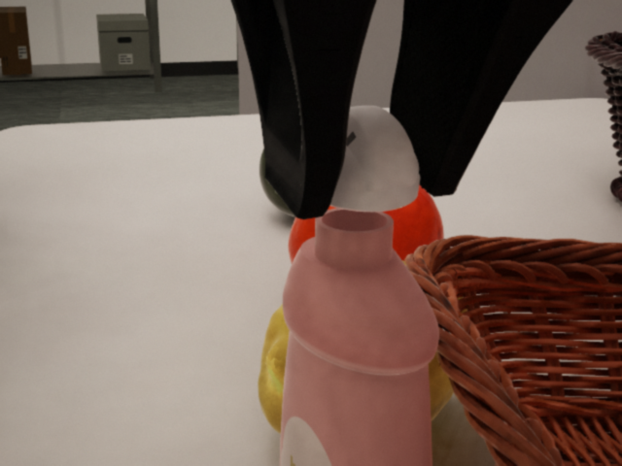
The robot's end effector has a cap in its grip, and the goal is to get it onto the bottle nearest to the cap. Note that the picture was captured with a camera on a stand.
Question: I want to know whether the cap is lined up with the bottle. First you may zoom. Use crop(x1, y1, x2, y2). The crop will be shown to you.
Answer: crop(250, 40, 500, 290)
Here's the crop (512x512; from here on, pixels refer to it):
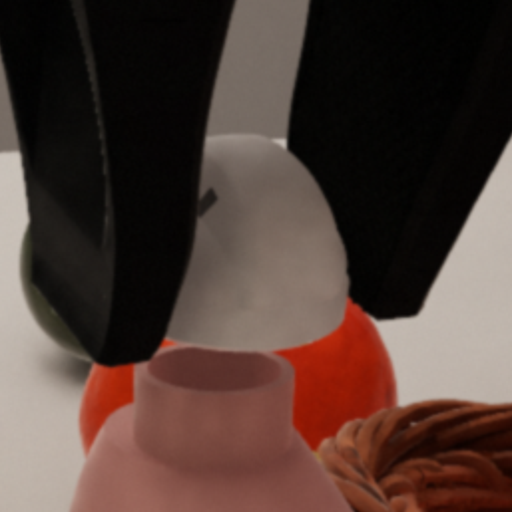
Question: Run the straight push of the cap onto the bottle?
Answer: No. Tilt the cap's tail end 5° left and 5° farther from the camera, pivoting on its lower end. Move the cap 4 mm farther from the camera. Then guide it straight on.
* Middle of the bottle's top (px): (214,367)
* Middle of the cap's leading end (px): (220,304)
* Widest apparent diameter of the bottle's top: 160 px
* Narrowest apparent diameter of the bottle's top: 53 px
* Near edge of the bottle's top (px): (213,396)
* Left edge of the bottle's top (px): (133,365)
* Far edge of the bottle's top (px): (215,341)
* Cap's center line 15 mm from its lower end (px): (235,180)
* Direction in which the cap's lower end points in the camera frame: [-0.08, 0.90, 0.43]
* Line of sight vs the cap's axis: 68°
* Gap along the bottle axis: 9 mm
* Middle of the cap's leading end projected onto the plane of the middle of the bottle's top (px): (218,378)
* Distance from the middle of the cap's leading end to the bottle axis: 4 mm
